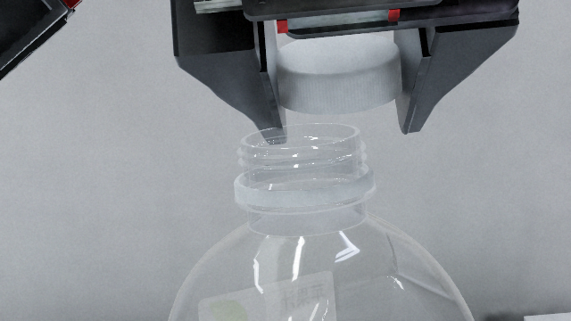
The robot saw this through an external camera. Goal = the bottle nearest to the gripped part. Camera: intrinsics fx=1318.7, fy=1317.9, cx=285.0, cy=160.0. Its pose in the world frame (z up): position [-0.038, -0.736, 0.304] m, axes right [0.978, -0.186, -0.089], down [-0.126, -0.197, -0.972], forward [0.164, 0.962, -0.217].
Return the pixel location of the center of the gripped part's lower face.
[338, 91]

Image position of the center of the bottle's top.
[300, 135]

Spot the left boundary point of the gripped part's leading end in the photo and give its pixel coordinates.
[274, 96]

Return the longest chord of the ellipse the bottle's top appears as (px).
122 px

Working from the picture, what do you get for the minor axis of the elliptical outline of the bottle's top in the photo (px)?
24 px

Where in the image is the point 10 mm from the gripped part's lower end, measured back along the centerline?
[336, 60]

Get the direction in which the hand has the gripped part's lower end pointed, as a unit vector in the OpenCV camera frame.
[0.09, 0.91, 0.40]

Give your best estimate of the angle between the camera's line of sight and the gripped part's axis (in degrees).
69 degrees

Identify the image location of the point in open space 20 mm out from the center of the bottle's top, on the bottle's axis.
[294, 66]

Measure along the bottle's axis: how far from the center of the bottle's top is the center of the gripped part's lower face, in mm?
8.0 mm

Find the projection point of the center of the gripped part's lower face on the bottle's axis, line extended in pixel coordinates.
[297, 107]

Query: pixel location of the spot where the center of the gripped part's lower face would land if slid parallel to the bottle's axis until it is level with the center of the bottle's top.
[340, 116]

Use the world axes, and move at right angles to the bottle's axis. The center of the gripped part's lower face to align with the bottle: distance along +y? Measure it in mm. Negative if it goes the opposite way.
-19.8

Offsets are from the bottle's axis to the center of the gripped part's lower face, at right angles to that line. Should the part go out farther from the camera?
No

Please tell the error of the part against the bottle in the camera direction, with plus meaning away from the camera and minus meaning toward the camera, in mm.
+22.7 mm

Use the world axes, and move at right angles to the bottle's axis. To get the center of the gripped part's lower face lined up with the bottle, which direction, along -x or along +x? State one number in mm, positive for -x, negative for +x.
16.6

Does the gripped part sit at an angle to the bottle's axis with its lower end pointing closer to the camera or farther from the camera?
farther

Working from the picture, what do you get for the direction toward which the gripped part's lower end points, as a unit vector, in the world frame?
[0.03, 0.19, -0.98]

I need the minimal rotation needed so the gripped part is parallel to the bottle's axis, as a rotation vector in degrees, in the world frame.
[-11, 2, 0]
